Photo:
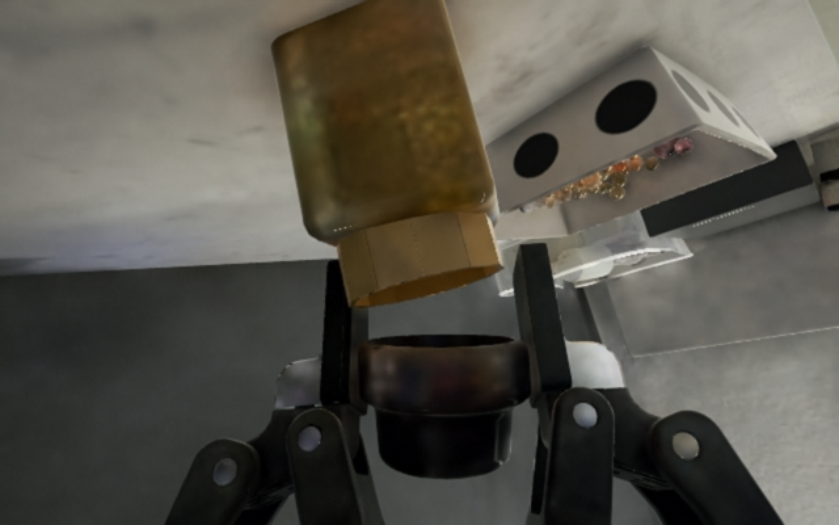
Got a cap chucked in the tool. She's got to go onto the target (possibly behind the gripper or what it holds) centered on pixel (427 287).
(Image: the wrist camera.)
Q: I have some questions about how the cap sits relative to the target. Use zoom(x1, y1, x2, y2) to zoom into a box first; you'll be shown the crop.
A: zoom(270, 220, 550, 500)
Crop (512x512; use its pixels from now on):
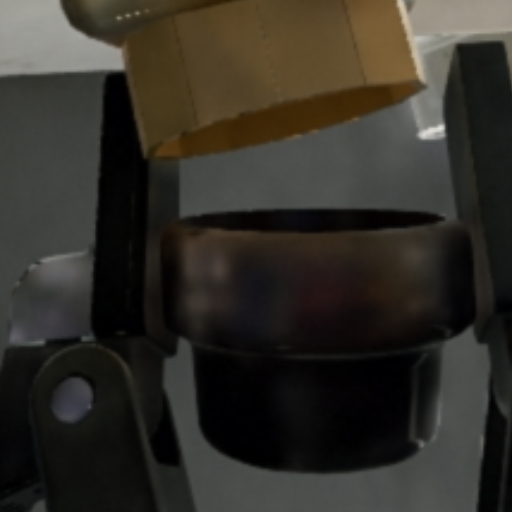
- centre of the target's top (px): [286, 123]
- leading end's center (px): [313, 217]
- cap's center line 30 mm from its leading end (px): [316, 427]
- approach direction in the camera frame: [-0.24, -0.95, 0.18]
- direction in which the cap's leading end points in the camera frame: [-0.01, -1.00, 0.08]
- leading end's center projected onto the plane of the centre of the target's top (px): [292, 134]
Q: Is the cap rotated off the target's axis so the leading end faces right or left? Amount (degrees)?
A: right, 13.3 deg
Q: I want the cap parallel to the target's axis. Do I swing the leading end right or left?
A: left
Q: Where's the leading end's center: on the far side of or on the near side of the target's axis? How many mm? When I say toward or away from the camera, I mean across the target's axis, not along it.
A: Unclear from this view: somewhere between 11.0 mm to the far side and 23.0 mm to the far side. A closer look or another angle would help.
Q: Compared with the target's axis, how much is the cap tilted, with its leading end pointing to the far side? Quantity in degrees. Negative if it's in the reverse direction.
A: -5.5
